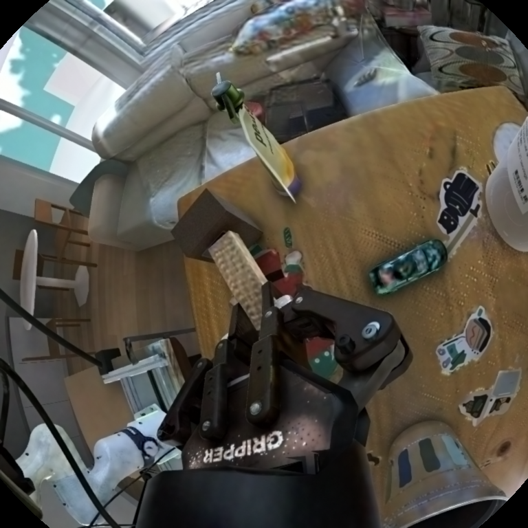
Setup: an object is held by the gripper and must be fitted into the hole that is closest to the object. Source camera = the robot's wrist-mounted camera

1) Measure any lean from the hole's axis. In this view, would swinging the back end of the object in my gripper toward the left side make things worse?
Yes

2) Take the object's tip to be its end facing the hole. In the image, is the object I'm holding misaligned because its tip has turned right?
Yes

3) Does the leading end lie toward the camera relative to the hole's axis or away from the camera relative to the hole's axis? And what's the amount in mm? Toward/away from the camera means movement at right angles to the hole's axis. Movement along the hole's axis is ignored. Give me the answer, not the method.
toward, 12.1 mm

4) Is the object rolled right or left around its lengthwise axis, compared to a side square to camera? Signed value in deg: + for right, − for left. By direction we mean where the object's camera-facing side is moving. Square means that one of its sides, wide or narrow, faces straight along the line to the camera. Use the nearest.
-23

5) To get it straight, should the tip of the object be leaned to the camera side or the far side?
Lean it 6° to the far side.

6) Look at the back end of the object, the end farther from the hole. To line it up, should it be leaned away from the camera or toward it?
Toward it
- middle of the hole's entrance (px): (218, 245)
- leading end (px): (222, 241)
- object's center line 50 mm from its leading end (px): (254, 293)
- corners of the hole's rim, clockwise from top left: (222, 231), (233, 236), (214, 257), (202, 254)
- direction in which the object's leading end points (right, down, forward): [-0.52, -0.81, 0.27]
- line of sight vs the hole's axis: 58°
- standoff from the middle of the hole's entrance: 7.1 mm
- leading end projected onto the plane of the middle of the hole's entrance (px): (218, 235)
